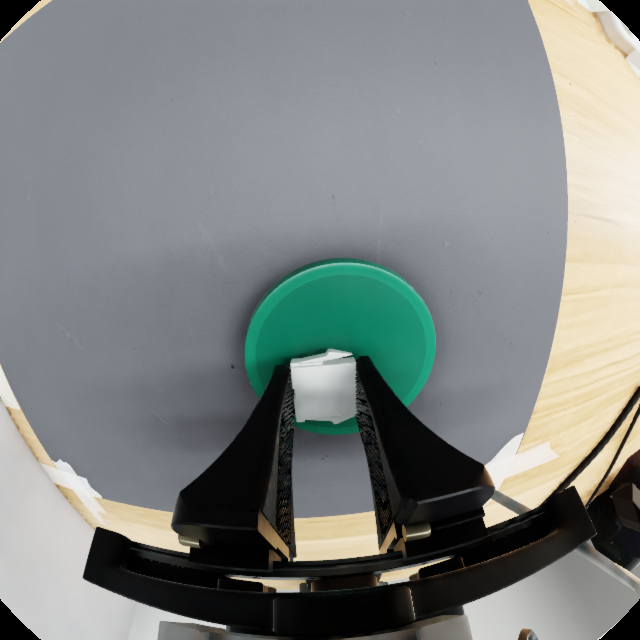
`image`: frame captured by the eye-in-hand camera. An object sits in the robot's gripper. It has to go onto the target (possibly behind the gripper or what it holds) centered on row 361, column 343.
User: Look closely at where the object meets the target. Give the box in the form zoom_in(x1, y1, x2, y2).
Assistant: zoom_in(110, 130, 480, 500)
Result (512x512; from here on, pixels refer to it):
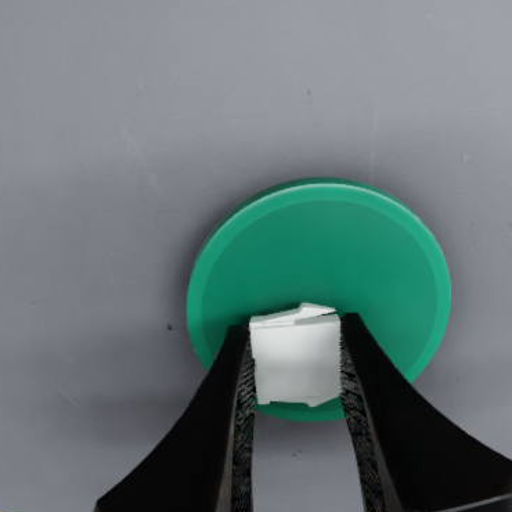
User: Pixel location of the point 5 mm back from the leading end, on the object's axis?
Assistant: (298, 357)
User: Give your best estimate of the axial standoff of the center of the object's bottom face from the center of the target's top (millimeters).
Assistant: 6.4 mm
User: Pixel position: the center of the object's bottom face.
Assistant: (297, 352)
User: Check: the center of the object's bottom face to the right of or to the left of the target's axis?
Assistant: Left
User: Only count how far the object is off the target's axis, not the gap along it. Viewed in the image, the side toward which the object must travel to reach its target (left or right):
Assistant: Right
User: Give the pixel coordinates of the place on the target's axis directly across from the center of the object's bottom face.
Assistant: (325, 330)
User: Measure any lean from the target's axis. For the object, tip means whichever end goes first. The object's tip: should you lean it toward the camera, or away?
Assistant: toward
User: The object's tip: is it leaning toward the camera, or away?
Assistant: away
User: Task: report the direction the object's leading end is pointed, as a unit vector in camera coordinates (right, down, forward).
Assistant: [-0.02, -0.10, 0.99]
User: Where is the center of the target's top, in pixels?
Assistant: (322, 320)
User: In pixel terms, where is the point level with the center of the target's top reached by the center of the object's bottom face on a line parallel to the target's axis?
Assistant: (296, 341)
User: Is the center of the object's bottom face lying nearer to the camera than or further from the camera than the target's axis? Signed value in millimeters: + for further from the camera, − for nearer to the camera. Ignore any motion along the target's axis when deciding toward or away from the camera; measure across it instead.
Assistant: +5.9
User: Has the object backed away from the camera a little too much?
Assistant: Yes
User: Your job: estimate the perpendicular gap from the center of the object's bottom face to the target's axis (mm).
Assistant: 11.1 mm
